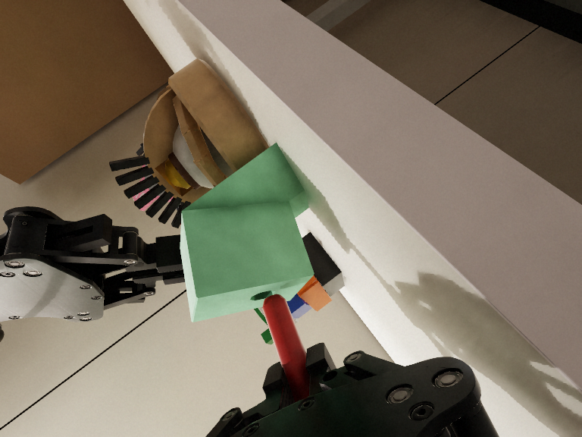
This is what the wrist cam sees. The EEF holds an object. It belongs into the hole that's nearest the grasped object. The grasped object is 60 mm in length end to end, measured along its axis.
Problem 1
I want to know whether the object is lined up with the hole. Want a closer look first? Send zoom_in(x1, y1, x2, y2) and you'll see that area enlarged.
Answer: zoom_in(200, 260, 340, 400)
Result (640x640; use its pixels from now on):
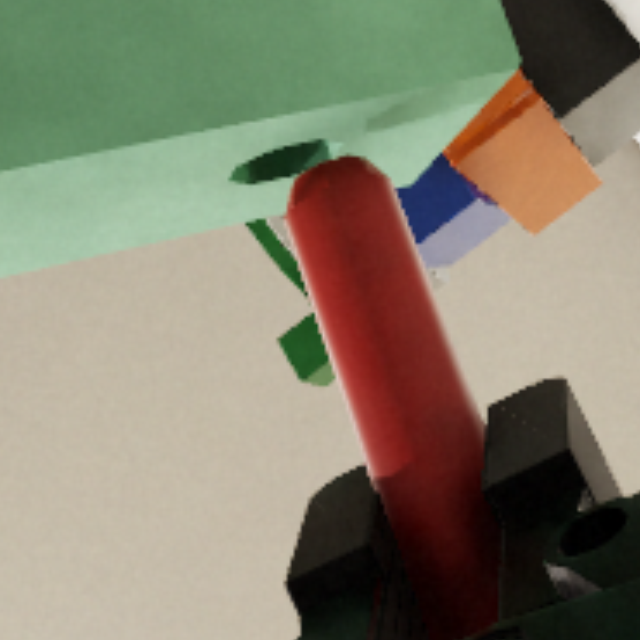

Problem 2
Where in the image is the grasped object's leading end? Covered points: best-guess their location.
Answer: (327, 171)

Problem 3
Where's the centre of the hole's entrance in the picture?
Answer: (285, 162)

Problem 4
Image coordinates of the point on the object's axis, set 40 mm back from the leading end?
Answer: (488, 619)

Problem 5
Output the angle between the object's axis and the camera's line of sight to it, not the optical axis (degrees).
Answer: 72.5°

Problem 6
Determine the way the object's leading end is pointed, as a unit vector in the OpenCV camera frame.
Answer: [-0.36, -0.80, 0.48]

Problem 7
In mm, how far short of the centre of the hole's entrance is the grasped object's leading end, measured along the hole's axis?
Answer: 3 mm

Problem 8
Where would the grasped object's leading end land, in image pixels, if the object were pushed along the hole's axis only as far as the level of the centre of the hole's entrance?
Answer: (319, 144)

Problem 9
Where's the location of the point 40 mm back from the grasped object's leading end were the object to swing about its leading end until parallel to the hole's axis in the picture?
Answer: (454, 633)

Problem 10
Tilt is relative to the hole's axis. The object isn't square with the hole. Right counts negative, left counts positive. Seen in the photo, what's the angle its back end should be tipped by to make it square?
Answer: 4.2°

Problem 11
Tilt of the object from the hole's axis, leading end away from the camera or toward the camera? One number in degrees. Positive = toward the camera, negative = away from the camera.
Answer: -3.6

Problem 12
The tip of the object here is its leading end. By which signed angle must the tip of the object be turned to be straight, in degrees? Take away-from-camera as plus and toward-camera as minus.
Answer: -3.6°

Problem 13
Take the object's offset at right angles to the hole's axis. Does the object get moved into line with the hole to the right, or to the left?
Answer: left

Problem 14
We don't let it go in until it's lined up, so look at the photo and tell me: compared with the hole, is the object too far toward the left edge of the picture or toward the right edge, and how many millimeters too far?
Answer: Toward the right edge, 4 mm

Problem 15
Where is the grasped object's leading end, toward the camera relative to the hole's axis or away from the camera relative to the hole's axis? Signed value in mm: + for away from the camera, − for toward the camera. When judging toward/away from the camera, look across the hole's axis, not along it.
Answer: -3

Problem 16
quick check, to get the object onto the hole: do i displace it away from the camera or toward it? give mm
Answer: away from the camera, 3 mm
